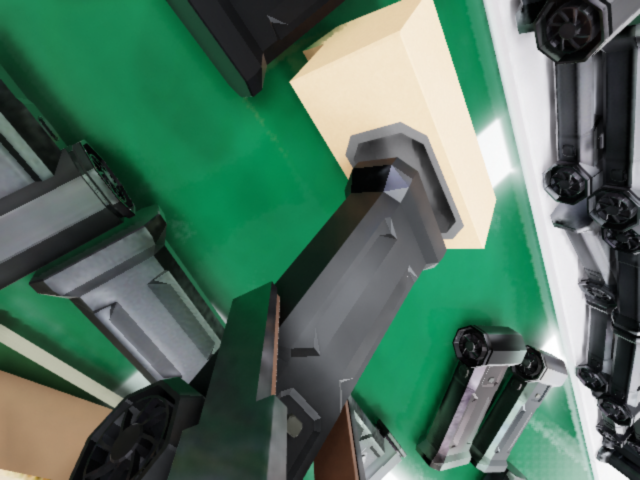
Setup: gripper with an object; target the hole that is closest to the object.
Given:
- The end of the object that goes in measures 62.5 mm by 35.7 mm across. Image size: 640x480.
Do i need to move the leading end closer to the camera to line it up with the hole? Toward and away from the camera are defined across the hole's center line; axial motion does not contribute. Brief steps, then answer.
Leading end at (400, 212), hole at (404, 190)
Gap along the axis ≈ 12.9 mm
Pushed straight in, it lands at (408, 194)
Its miss has a component of 2.6 px farther from the camera
Scale that way ≈ 1.39 px/mm
Offset = 2.6 / 1.39 = 1.9 mm
Answer: yes
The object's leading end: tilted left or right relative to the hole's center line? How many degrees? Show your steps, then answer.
Leading end at (400, 212)
50 mm back along its center line: (349, 286)
If it were straight, that would be at (364, 295)
The difference has a component of 17.3 px left
At about 2.38 px/mm, that's 17.3 / 2.38 = 7.3 mm
Its tail end leans asin(7.3 / 50) = 8° that way, so its leading end points right
Answer: 8° right
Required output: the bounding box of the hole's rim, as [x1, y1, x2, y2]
[354, 133, 453, 234]
